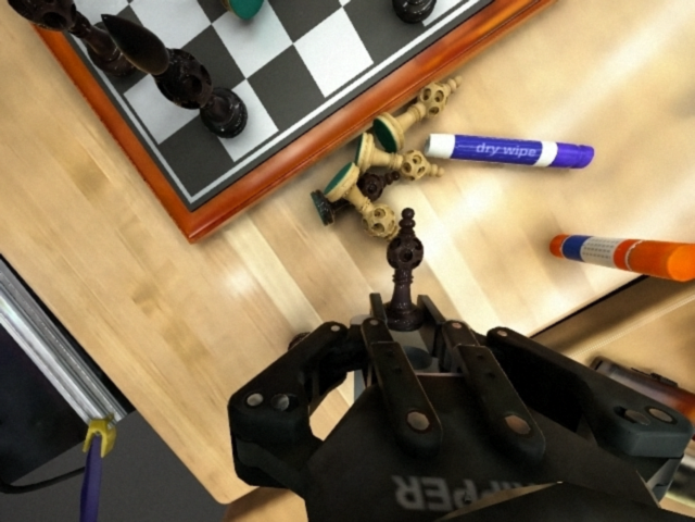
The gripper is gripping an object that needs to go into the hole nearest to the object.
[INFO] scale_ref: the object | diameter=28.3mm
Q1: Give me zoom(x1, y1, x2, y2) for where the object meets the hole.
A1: zoom(280, 140, 540, 400)
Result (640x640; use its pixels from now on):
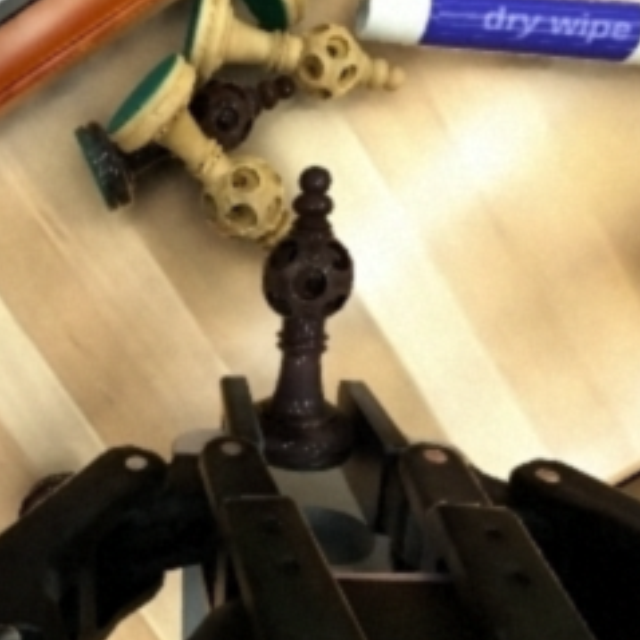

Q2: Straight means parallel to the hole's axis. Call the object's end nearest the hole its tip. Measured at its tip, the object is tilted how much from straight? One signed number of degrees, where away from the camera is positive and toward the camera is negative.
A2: +3°

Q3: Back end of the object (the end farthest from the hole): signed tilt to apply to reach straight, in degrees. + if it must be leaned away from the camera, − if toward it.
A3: 3°

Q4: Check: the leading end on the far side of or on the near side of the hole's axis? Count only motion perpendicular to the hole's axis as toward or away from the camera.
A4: Near side

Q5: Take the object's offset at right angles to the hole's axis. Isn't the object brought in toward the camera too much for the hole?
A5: Yes

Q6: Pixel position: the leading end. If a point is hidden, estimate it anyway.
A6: (295, 446)

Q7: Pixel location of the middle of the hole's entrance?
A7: (318, 533)

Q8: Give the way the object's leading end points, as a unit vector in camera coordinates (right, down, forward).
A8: [-0.01, 0.98, 0.21]

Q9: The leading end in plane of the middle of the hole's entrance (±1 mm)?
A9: No

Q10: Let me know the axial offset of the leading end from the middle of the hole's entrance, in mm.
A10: 26.5 mm

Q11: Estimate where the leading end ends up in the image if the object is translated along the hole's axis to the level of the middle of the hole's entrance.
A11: (291, 542)

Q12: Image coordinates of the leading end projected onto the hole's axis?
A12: (322, 439)

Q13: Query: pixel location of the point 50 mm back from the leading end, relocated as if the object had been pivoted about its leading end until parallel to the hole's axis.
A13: (303, 248)
